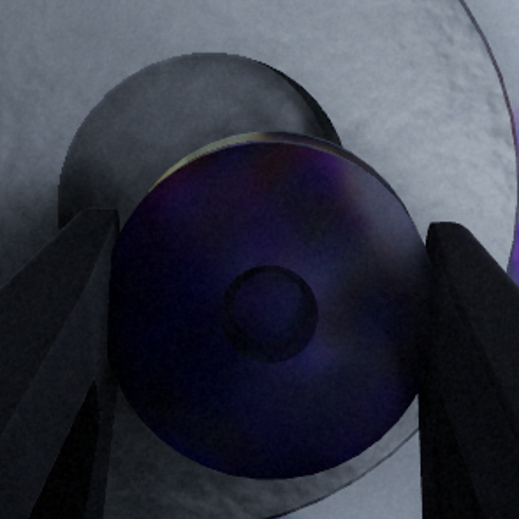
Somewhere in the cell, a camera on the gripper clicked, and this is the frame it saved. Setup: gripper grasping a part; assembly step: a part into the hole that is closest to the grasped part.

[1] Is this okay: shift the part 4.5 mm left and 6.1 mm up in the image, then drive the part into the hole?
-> No. Tilt the part's tail end 14° right, pivoting on its leading end. Then make that move, and slide it straight in.
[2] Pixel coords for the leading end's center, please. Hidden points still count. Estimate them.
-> (272, 282)
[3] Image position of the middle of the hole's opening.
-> (207, 201)
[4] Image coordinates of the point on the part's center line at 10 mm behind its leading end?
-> (269, 310)
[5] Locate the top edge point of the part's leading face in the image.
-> (272, 128)
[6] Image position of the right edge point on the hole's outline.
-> (351, 195)
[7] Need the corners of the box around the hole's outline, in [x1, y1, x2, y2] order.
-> [57, 52, 350, 348]
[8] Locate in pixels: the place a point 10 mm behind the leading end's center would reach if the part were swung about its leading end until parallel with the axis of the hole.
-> (298, 311)
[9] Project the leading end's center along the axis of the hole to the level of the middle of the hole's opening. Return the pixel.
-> (253, 262)
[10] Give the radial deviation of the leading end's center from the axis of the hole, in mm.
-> 7.6 mm
